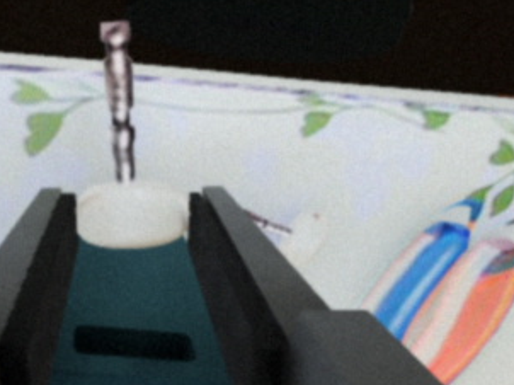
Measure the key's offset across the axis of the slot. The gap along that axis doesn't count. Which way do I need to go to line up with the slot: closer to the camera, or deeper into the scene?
Closer to the camera.
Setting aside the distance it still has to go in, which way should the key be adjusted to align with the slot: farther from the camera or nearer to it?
Nearer
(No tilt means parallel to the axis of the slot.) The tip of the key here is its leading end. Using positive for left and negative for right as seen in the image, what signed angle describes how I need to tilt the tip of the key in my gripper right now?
12°
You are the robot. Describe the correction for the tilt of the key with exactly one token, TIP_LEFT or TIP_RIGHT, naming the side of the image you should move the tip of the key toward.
TIP_LEFT
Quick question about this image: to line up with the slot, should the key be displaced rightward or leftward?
It should be displaced rightward.
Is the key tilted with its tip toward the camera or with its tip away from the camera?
It's tilted 3° with its tip away from the camera.
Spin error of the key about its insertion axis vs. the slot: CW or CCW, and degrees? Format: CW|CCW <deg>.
CW 5
